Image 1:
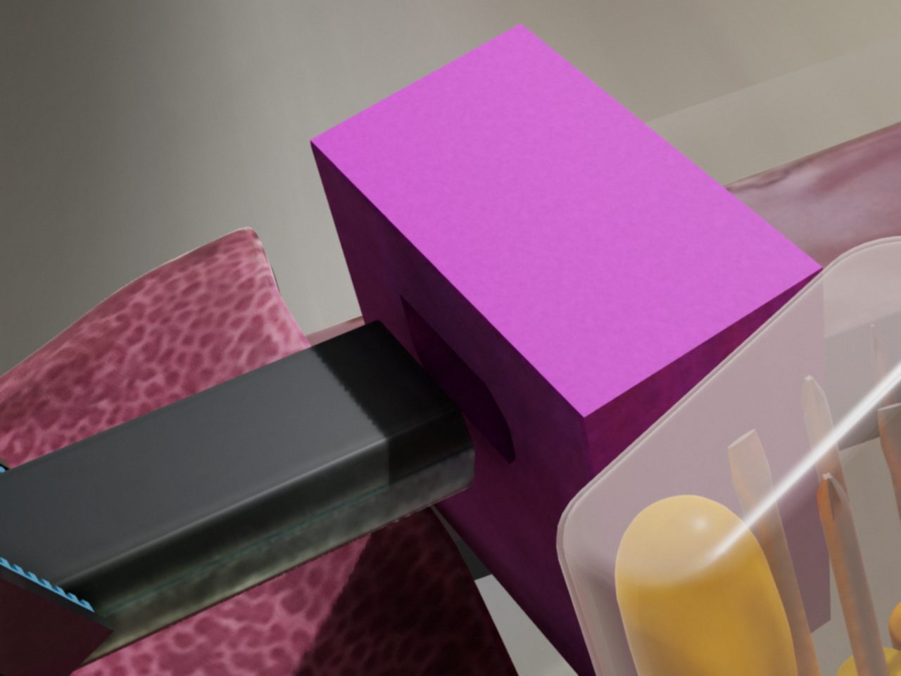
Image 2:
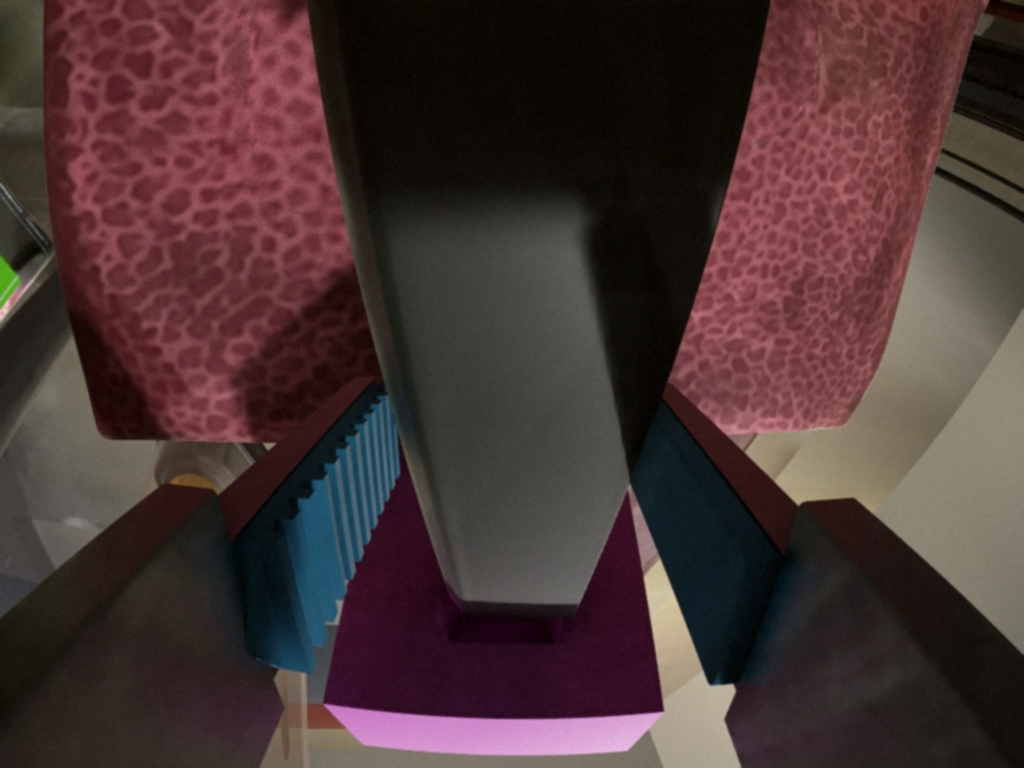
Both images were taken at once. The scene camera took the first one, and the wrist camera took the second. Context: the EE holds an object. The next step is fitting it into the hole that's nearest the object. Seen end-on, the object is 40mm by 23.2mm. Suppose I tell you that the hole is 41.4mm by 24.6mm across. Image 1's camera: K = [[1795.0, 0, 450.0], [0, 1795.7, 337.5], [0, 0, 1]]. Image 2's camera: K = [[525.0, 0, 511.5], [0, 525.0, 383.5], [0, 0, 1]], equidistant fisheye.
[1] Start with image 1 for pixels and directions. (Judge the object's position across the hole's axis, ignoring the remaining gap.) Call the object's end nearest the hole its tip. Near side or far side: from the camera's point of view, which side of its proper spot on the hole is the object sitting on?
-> Far side
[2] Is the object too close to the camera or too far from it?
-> Too far
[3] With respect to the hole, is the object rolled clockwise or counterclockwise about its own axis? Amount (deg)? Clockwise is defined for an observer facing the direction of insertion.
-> Clockwise, 1°
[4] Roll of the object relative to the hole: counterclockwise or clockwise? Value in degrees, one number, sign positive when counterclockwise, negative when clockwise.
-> -1
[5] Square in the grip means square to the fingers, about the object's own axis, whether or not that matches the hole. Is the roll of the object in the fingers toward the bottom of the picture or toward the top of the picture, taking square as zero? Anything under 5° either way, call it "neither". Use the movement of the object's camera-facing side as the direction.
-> neither
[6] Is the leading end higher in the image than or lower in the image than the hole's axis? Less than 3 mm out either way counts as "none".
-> none
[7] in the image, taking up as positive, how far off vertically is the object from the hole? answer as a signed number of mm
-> -0.9 mm
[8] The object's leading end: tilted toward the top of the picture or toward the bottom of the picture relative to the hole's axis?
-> Down
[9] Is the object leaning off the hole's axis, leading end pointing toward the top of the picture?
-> No
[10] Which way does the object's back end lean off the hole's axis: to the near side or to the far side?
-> Near side
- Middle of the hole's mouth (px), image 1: (459, 383)
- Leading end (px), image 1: (425, 409)
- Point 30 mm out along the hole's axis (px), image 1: (342, 454)
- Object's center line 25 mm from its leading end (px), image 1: (326, 452)
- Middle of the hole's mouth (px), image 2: (499, 610)
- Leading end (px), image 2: (510, 584)
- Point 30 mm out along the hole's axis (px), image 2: (498, 562)
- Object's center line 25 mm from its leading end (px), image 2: (511, 556)
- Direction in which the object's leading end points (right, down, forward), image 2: [-0.01, 0.64, 0.76]
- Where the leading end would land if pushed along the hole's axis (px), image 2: (510, 595)
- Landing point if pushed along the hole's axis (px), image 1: (454, 391)
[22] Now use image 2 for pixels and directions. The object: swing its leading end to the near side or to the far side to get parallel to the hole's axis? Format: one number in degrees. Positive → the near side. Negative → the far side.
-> 12
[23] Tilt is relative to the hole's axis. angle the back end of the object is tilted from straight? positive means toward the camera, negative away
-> +12°
